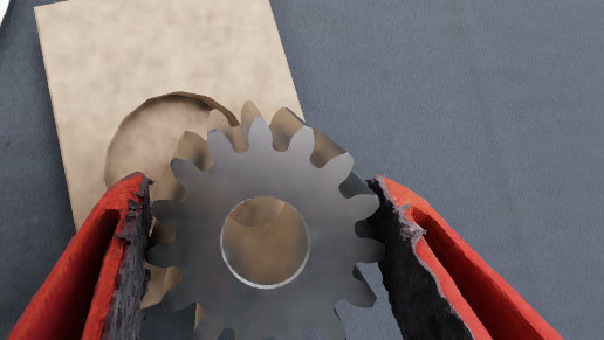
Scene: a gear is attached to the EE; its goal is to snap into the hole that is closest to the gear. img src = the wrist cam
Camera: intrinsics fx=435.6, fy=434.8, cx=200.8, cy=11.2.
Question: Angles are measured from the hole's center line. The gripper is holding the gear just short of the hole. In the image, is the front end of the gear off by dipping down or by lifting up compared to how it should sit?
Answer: up
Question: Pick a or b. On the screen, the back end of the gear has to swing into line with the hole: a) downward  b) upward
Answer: b
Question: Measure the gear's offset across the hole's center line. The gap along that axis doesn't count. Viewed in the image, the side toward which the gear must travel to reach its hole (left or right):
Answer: Left
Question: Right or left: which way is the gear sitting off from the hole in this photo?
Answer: right
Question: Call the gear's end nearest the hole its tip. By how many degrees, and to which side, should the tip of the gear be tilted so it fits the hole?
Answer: 14° to the left
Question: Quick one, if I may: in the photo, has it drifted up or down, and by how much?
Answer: Down, 3 mm
